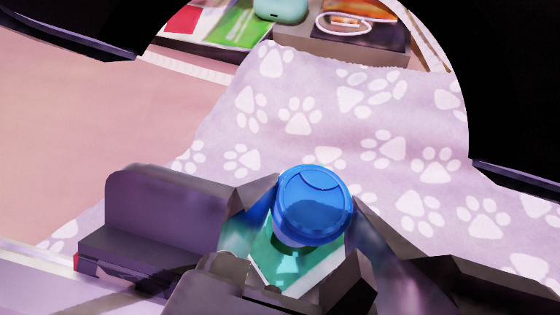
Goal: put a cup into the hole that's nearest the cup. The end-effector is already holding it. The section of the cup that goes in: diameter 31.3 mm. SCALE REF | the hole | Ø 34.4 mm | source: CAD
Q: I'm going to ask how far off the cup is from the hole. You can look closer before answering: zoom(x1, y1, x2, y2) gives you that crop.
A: zoom(250, 160, 380, 290)
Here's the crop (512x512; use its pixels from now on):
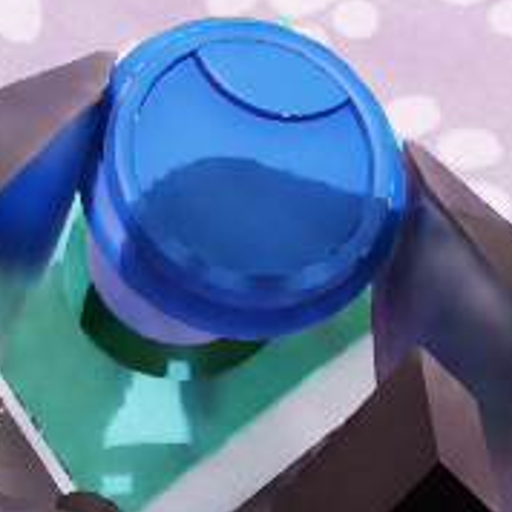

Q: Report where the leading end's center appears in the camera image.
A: (177, 251)

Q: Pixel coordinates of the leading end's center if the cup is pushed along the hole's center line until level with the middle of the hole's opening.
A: (178, 263)

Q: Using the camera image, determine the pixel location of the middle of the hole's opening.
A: (179, 262)

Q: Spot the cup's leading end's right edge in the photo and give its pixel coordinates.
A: (268, 250)

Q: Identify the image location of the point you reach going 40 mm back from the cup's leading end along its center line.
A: (245, 164)

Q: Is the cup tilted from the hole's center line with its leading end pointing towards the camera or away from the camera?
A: away

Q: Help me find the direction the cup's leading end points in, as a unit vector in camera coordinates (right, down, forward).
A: [-0.15, 0.44, 0.88]

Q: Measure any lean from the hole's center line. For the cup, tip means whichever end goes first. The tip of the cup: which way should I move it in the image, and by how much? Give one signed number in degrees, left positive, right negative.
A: -12°

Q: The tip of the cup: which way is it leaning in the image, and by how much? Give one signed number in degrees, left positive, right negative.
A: 12°

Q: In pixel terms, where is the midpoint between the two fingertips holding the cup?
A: (243, 131)
